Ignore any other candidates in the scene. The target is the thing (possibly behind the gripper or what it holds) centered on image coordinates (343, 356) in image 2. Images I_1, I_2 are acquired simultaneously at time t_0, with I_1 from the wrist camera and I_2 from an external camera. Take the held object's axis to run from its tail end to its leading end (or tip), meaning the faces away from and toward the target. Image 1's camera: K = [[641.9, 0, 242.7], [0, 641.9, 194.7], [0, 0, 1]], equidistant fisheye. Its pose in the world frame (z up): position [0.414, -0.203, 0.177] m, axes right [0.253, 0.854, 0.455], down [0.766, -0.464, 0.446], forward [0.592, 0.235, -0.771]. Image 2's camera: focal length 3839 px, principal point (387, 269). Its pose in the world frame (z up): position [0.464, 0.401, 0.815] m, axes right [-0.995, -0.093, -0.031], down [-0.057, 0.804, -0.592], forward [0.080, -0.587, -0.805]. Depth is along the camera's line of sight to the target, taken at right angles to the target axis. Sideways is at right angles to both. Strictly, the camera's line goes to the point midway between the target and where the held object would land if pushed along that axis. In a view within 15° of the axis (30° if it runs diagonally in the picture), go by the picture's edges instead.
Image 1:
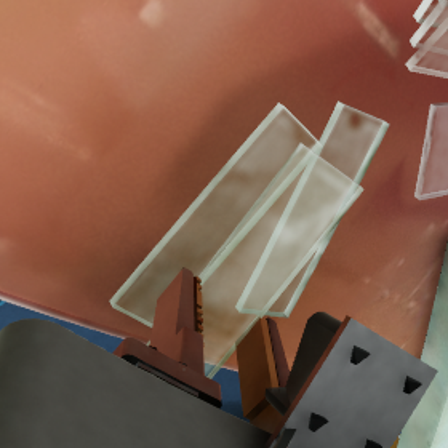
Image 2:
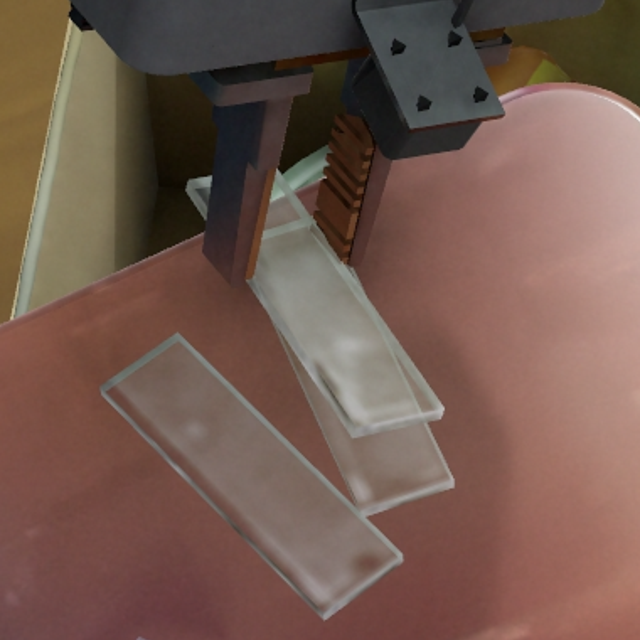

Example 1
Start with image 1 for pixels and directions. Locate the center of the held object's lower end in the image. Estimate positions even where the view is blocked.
(245, 274)
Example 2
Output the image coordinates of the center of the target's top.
(219, 225)
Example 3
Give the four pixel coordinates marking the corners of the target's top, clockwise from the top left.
(284, 105), (324, 145), (161, 332), (111, 307)
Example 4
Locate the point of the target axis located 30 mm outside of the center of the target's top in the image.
(259, 271)
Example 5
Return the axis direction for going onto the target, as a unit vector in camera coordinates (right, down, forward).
[-0.45, -0.45, 0.77]
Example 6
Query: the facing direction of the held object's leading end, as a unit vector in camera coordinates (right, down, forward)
[-0.16, -0.33, 0.93]
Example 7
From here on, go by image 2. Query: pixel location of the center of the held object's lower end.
(310, 302)
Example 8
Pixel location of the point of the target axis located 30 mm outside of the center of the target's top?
(338, 288)
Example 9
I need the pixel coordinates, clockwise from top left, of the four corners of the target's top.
(236, 239), (327, 210), (455, 479), (359, 512)
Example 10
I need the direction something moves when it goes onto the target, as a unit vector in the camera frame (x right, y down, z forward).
[0.03, 0.59, 0.81]
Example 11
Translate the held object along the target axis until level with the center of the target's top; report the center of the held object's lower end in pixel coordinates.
(314, 348)
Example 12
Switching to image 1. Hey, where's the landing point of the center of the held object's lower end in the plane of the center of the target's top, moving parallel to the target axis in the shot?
(220, 244)
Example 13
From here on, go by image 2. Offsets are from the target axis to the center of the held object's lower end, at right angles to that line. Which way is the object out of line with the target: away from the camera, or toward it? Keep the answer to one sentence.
It is out of line away from the camera.
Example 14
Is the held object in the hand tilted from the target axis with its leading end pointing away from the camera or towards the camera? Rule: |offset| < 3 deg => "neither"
Towards
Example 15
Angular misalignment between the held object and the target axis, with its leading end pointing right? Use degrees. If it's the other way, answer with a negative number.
-17
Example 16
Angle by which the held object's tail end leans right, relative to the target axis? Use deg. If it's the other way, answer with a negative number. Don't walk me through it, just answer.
17
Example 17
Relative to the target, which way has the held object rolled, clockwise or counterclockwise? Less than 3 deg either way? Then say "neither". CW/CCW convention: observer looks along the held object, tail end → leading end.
Counterclockwise
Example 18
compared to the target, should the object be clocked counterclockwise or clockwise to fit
clockwise
